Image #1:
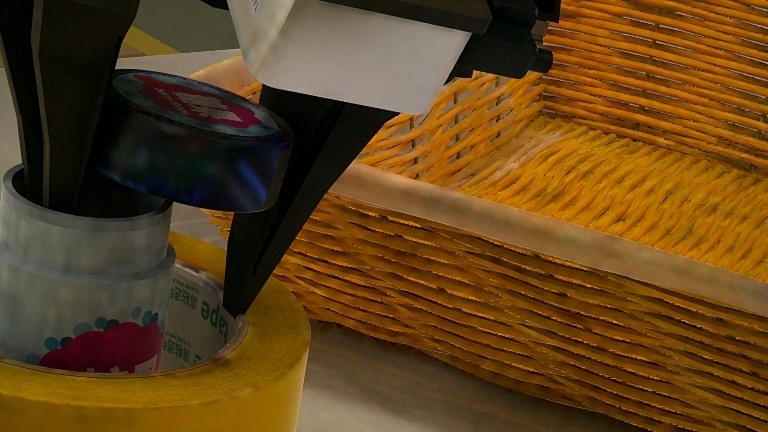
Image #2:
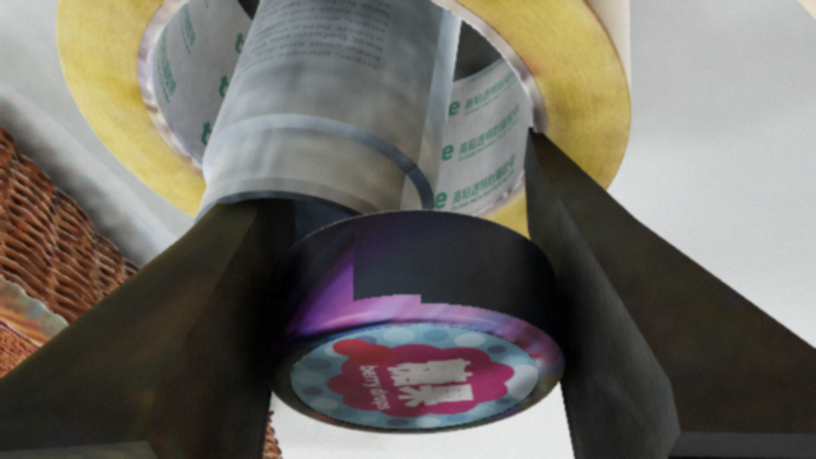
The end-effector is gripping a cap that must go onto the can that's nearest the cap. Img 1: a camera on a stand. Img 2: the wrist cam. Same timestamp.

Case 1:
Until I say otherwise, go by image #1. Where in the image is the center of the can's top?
(88, 188)
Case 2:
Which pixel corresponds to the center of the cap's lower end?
(175, 172)
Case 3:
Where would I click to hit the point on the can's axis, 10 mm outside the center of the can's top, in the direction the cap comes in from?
(93, 148)
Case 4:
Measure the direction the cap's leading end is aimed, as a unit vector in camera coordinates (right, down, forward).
[-0.29, 0.92, 0.27]
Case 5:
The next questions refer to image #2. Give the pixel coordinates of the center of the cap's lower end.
(412, 291)
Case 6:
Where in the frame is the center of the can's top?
(302, 256)
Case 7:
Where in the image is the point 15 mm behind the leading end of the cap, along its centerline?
(414, 371)
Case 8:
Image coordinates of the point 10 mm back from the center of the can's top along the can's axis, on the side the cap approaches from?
(290, 305)
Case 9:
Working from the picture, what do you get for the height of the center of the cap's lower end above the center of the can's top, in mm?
4.6 mm
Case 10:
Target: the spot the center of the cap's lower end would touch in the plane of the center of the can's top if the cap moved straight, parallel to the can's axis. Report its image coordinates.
(415, 269)
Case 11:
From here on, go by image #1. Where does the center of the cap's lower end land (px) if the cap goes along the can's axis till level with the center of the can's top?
(173, 190)
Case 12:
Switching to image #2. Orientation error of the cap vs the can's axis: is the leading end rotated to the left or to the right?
left
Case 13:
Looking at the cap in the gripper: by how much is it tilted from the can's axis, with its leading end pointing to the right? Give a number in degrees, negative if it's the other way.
-9
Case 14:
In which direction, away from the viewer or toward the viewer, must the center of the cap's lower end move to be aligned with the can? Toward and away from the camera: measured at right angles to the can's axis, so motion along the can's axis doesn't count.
away
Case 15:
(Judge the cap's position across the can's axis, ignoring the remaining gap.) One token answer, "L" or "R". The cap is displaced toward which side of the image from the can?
R
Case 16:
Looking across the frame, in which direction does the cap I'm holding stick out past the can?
To the right.
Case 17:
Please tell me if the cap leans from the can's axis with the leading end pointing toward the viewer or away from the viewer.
away
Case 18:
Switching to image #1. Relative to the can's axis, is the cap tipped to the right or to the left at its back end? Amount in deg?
right, 8°
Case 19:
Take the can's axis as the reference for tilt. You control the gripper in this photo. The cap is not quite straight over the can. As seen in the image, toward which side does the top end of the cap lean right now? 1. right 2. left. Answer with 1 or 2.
1
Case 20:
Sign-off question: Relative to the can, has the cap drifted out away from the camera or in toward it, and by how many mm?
Out away from the camera, 6.0 mm
